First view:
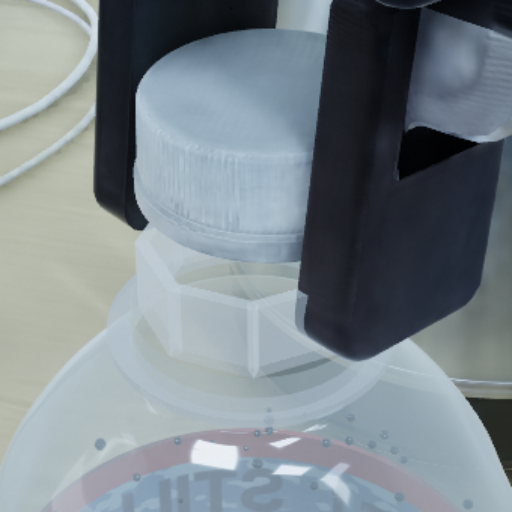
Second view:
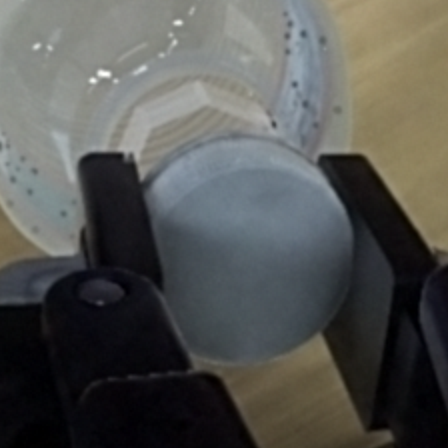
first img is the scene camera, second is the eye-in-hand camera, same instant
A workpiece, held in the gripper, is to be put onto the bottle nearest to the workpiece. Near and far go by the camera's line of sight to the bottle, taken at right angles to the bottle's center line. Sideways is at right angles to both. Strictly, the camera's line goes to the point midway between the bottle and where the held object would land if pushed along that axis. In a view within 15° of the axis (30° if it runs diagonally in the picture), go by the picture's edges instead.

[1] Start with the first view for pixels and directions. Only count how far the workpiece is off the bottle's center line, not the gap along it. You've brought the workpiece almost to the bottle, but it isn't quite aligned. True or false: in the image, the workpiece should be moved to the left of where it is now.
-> True
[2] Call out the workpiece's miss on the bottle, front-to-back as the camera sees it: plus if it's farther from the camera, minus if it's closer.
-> +7.3 mm
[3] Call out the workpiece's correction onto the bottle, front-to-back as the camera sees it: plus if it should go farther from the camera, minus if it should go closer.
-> -7.3 mm
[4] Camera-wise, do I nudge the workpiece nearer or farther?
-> nearer
